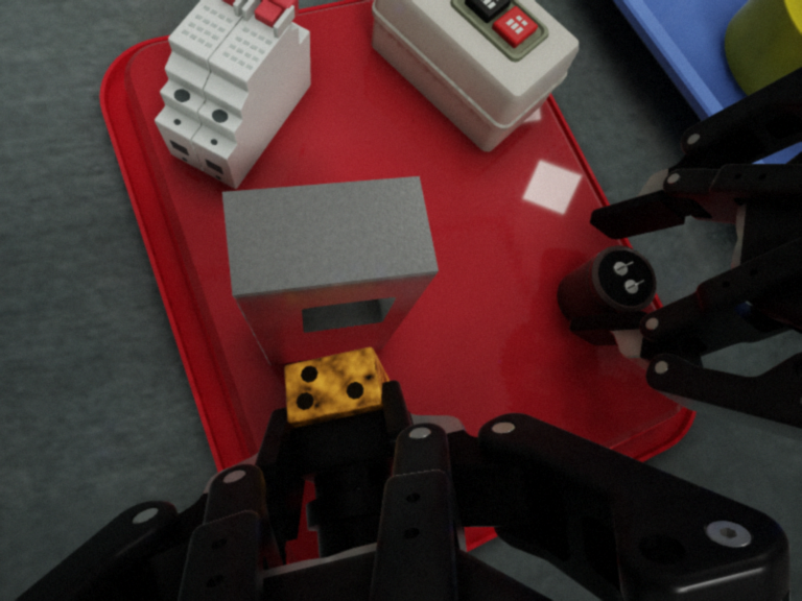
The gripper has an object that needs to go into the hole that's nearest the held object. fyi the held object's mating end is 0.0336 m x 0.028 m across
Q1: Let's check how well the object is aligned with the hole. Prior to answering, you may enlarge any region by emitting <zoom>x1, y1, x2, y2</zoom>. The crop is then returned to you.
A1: <zoom>190, 251, 540, 601</zoom>
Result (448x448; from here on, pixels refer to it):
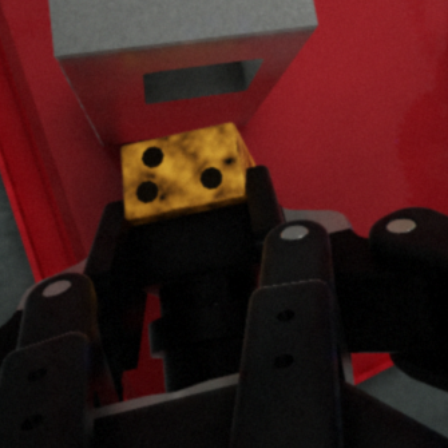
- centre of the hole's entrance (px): [200, 82]
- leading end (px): [193, 155]
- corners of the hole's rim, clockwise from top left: [142, 73], [265, 57], [246, 90], [145, 104]
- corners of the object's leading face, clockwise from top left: [118, 144], [233, 119], [256, 163], [159, 184]
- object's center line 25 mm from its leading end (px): [205, 252]
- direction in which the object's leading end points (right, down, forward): [-0.17, -0.87, 0.47]
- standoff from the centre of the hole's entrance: 17 mm
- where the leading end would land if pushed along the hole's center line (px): [183, 89]
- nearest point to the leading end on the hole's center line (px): [210, 149]
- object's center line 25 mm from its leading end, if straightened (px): [207, 254]
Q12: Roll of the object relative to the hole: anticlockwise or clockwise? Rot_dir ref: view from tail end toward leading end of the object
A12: anticlockwise
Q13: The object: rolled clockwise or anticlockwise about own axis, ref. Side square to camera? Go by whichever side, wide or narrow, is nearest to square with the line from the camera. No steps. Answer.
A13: anticlockwise
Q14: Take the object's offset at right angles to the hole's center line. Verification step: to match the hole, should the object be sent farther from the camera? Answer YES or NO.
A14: NO
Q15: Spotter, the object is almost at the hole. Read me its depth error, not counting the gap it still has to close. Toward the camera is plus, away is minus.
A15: -5 mm
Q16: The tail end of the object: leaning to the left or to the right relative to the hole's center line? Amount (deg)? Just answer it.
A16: 1° left
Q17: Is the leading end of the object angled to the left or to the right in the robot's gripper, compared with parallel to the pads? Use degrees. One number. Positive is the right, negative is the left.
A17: 3
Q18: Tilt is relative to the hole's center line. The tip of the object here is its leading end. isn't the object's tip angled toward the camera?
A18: no
